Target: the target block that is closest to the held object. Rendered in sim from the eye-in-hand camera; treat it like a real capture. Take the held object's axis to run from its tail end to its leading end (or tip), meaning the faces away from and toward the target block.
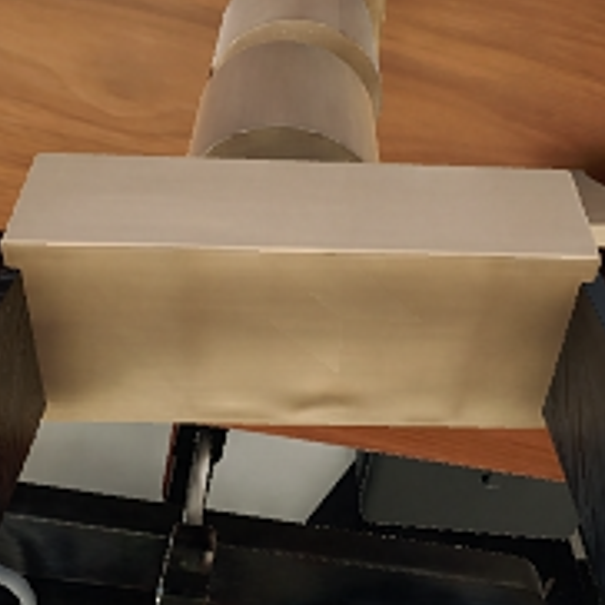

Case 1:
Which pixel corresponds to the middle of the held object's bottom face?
[303, 250]
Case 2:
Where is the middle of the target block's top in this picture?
[282, 219]
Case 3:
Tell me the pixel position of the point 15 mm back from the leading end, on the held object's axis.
[302, 347]
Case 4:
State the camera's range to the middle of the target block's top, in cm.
12.7 cm
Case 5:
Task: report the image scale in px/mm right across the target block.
7.4
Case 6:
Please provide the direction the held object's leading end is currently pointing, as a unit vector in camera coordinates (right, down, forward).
[-0.03, -0.60, 0.80]
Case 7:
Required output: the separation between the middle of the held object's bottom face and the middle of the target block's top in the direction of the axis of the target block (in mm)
13.2 mm
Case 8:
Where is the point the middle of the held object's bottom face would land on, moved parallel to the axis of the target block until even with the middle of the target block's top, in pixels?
[304, 192]
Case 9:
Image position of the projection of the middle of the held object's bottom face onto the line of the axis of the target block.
[279, 279]
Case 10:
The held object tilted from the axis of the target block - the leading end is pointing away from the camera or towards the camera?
Towards
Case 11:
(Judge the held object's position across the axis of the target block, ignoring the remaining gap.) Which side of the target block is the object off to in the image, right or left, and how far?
Right, 2.8 mm
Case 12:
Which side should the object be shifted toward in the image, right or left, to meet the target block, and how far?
Left, 2.8 mm
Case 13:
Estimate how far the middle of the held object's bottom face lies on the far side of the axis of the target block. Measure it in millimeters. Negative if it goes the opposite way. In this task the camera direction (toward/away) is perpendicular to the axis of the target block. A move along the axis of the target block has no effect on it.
-4.4
